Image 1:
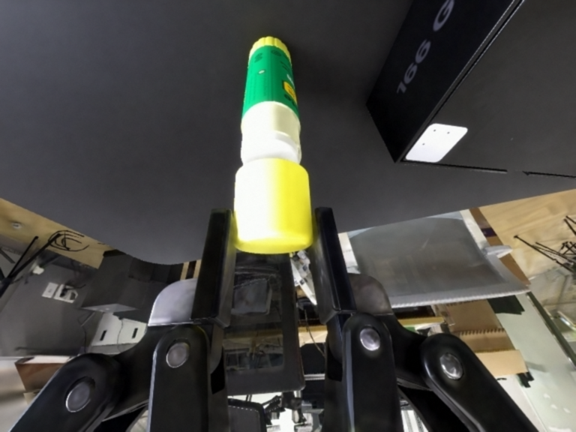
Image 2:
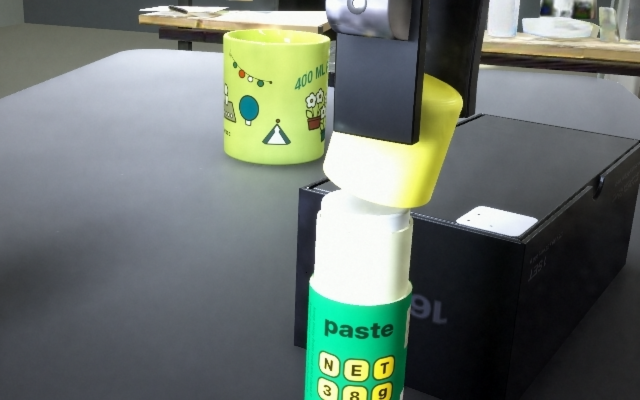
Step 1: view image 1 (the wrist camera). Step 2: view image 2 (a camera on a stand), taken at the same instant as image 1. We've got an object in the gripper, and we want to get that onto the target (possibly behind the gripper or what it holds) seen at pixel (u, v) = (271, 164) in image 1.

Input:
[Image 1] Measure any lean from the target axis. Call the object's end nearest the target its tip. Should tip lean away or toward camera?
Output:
away
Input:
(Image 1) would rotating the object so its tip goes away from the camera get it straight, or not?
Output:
yes
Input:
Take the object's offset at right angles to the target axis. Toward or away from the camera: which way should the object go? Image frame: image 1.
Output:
Toward the camera
